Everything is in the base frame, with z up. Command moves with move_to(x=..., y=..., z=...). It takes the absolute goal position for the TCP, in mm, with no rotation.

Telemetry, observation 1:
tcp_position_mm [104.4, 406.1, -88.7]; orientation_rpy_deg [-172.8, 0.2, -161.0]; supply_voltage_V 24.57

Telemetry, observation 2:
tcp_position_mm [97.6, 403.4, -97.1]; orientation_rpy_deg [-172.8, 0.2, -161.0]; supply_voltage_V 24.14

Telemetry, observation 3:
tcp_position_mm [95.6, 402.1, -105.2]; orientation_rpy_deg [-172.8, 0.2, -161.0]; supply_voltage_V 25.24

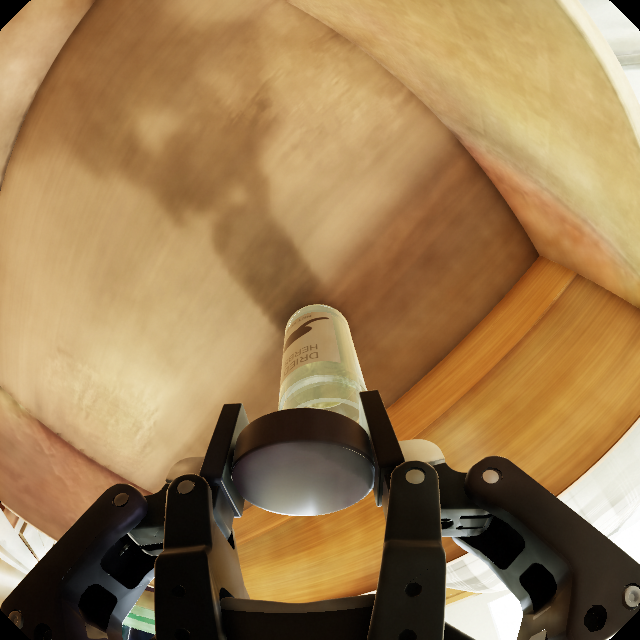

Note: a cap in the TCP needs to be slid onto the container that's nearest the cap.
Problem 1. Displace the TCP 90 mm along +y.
move_to(x=95.6, y=492.1, z=-105.2)
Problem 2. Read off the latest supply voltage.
25.24 V
